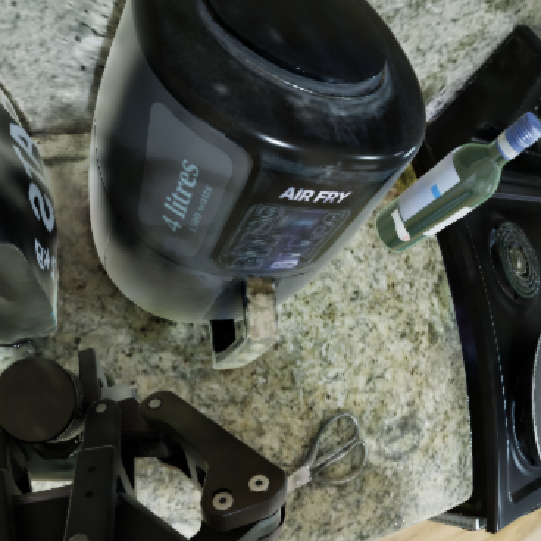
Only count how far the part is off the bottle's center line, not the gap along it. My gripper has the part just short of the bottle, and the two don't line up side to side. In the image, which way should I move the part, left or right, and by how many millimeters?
Left, 2 mm
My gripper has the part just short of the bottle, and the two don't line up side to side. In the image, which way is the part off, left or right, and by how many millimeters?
Right, 2 mm
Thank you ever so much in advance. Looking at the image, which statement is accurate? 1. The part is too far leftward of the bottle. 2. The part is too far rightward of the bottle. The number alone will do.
2
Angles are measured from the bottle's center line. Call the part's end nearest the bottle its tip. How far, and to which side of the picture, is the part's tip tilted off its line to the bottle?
10° to the right
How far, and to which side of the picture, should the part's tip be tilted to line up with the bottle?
10° to the left
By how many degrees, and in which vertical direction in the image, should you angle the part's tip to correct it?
2° up
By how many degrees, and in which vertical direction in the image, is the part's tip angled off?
2° down
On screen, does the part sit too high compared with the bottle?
Yes
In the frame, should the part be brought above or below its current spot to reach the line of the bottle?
Below
